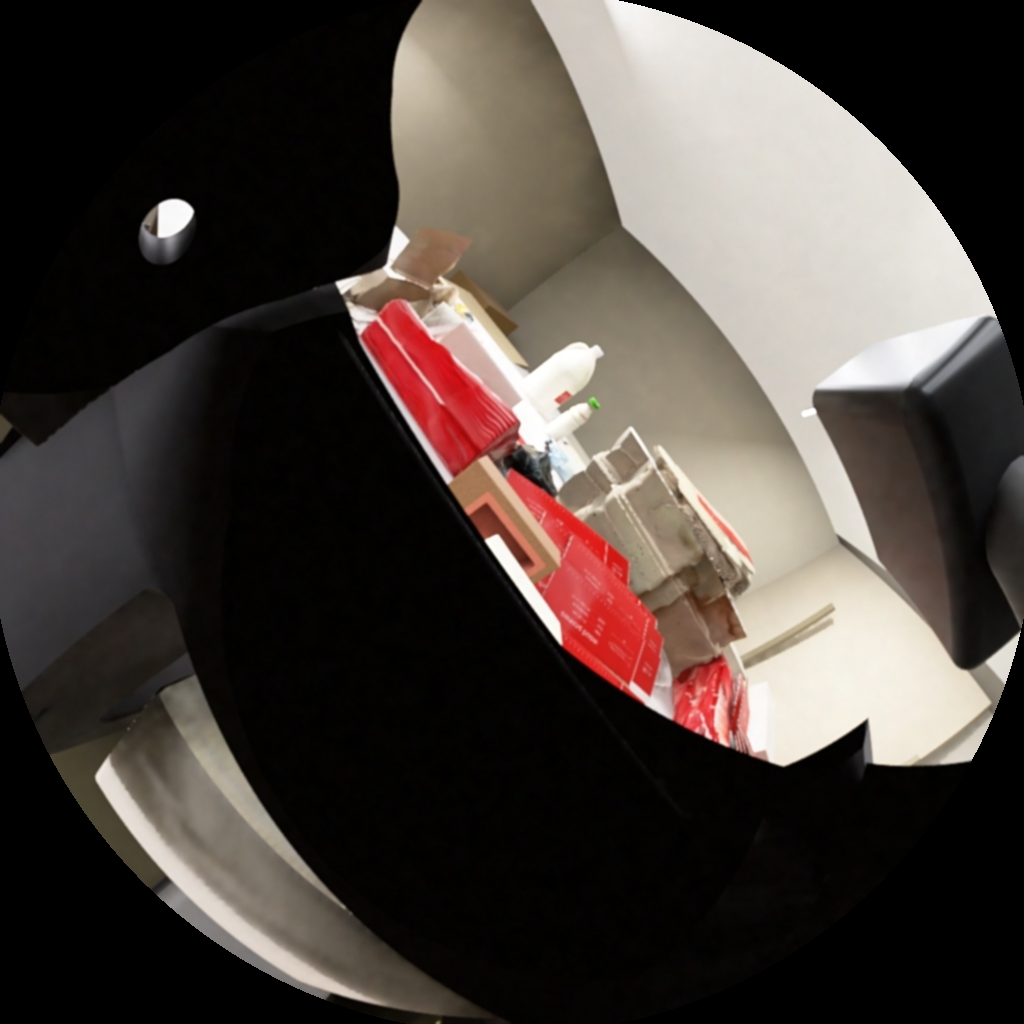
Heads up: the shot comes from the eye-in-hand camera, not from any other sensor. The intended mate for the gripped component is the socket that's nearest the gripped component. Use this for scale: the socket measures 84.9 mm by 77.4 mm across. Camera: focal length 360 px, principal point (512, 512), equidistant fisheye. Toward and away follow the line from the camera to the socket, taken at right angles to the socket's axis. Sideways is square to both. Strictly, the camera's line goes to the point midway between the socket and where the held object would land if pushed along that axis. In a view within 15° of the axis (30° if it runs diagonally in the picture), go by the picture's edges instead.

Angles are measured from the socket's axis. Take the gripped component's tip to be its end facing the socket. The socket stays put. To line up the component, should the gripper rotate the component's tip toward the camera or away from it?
Rotate the tip 13° toward the camera.
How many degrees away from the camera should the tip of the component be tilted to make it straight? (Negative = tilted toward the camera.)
-13°
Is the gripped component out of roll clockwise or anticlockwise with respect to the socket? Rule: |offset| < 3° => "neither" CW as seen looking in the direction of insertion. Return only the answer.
neither
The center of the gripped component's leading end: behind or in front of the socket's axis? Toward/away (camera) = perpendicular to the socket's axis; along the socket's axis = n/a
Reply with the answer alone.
in front
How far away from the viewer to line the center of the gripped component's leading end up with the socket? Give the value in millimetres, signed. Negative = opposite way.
11
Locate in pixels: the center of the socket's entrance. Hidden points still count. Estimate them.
(477, 557)
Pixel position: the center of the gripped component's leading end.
(480, 612)
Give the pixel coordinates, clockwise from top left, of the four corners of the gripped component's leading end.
(404, 597), (497, 534), (560, 624), (464, 680)
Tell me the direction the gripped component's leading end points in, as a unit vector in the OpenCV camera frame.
[0.09, 0.00, 1.00]
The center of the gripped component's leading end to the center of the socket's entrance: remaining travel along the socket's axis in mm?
107 mm
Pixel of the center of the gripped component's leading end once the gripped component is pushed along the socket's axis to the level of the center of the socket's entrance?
(501, 557)
